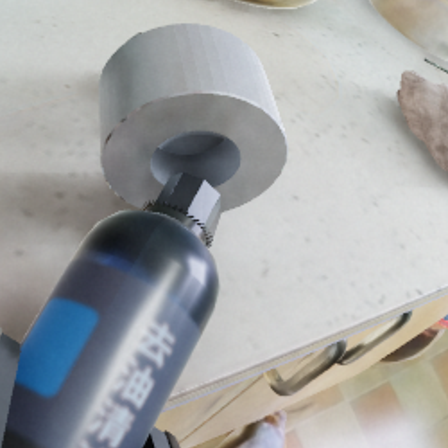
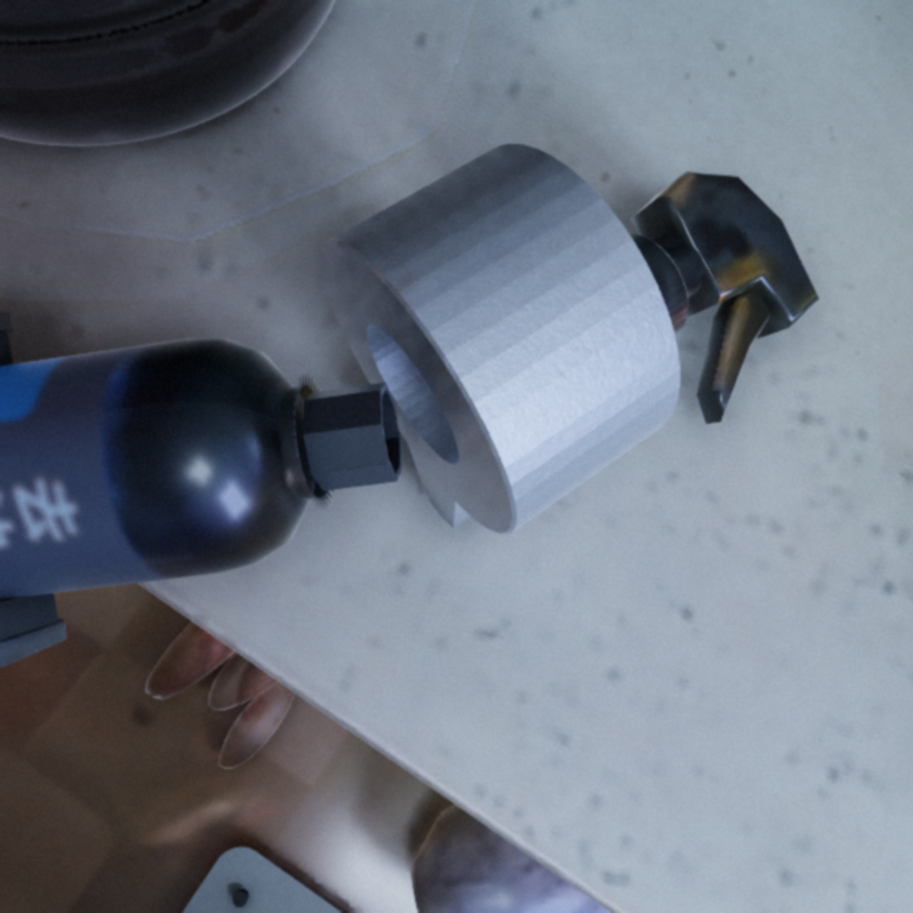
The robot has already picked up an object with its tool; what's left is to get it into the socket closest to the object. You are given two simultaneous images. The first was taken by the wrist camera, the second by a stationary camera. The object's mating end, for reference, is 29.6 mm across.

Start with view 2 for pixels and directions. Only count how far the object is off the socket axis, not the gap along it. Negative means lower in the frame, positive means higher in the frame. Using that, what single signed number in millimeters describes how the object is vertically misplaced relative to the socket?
-3.8 mm
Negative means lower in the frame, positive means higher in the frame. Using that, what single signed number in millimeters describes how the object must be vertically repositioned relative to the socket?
+3.8 mm
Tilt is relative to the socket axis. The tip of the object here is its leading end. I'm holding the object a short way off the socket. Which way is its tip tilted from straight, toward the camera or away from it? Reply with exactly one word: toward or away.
toward
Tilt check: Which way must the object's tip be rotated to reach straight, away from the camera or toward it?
The tip must be rotated 21° away from the camera.
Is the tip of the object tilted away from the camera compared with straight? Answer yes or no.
no
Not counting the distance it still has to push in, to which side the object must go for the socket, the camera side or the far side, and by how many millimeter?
To the camera side, 8.5 mm.
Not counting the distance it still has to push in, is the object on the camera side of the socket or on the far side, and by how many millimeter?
On the far side, 8.5 mm.
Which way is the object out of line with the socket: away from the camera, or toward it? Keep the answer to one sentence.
It is out of line away from the camera.
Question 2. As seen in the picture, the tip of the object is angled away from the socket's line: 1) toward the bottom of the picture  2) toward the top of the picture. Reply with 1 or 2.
1
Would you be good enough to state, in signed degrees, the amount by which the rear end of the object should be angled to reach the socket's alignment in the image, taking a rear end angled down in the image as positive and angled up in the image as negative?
+24°
